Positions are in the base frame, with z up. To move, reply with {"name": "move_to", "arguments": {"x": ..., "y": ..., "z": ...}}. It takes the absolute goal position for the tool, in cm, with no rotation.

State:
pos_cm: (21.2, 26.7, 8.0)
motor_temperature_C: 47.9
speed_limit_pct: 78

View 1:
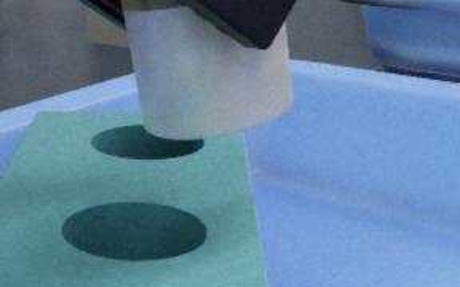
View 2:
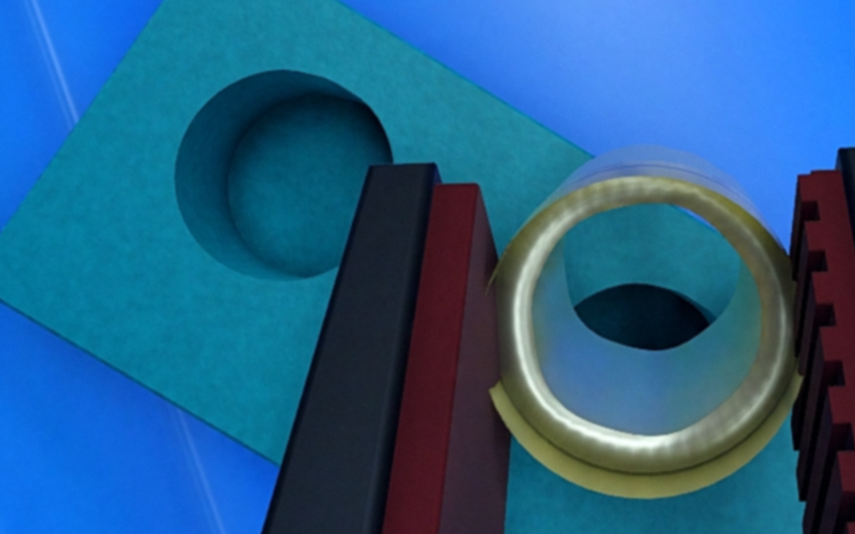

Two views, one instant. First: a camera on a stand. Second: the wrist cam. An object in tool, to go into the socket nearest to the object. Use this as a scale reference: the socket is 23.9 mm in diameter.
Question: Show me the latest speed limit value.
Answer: 78%
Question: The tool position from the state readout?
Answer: (21.2, 26.7, 8.0)
